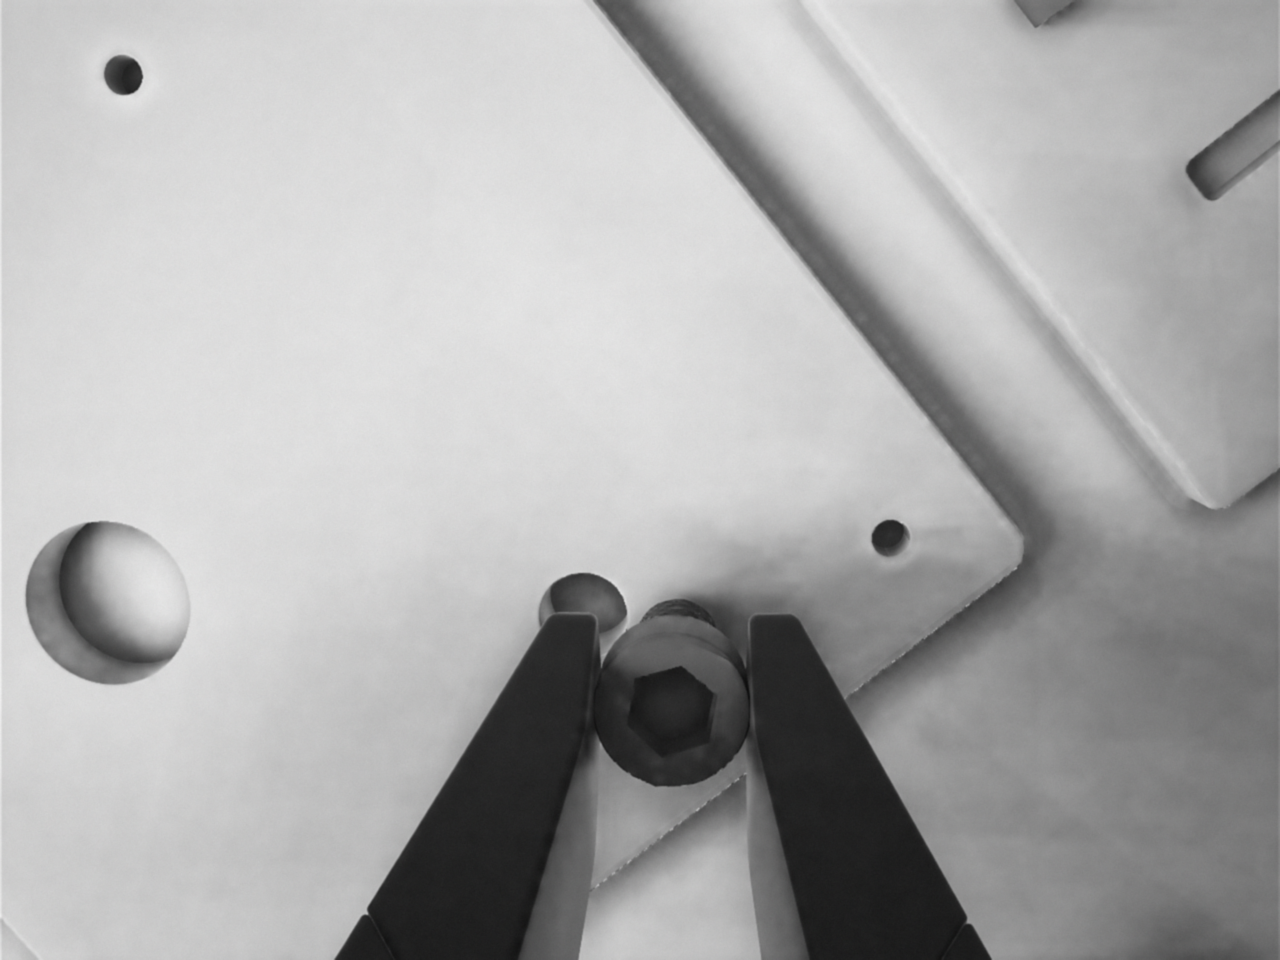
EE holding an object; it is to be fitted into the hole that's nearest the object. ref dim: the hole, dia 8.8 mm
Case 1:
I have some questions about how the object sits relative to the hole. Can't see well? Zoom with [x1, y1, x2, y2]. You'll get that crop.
[410, 400, 900, 890]
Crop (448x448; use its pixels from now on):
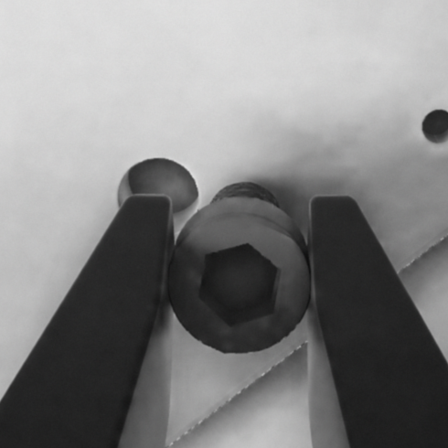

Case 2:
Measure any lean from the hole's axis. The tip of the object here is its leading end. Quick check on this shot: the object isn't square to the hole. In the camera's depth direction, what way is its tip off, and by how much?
Away from the camera, 4°

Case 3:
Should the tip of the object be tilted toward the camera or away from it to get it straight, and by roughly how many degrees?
Toward the camera, 4°

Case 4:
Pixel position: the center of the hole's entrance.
[158, 197]

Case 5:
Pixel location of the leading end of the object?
[244, 218]

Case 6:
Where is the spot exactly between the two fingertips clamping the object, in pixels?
[239, 229]

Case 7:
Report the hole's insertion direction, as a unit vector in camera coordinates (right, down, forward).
[0.05, -0.16, 0.99]

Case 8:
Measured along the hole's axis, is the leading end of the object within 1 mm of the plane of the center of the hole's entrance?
yes

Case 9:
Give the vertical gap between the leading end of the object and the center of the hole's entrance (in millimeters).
0 mm

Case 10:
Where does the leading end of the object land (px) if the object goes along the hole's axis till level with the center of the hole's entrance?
[244, 216]

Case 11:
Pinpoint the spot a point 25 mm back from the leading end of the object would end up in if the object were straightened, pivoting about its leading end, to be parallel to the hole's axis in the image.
[236, 292]

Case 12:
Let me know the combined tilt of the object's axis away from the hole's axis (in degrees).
4°

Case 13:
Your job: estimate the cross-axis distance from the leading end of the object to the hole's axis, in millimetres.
10 mm
